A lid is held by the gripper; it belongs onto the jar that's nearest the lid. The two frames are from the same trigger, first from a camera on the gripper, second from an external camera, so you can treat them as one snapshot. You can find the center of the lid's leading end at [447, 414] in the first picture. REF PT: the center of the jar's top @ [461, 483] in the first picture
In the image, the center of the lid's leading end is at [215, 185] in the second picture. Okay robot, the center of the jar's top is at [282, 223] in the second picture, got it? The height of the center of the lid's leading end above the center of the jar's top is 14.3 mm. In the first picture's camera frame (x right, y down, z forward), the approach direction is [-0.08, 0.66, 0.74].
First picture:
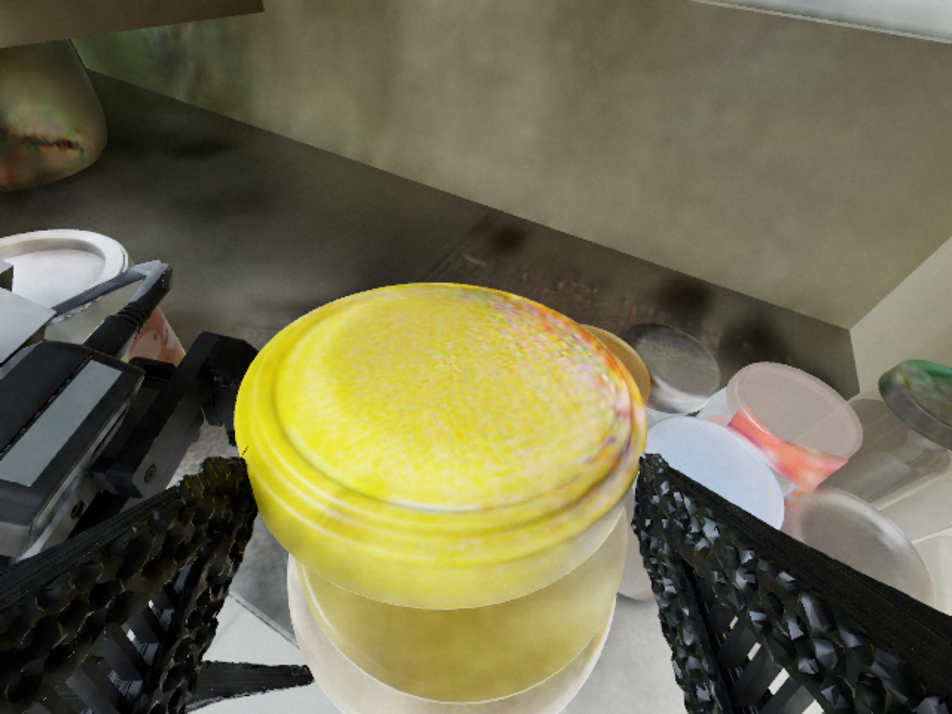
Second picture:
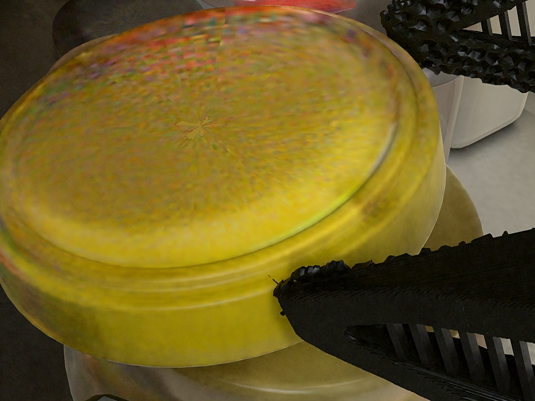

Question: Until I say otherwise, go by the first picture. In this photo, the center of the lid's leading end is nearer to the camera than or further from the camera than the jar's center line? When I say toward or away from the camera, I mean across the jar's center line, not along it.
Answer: Further
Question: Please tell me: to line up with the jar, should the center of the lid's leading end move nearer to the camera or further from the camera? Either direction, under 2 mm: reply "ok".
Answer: Nearer
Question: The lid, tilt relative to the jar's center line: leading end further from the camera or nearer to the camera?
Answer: Nearer
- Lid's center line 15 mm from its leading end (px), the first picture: [450, 379]
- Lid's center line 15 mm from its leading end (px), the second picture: [204, 141]
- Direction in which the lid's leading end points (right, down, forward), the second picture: [0.16, 0.73, 0.67]
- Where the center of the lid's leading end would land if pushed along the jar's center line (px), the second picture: [216, 222]
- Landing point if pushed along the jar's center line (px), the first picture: [446, 436]
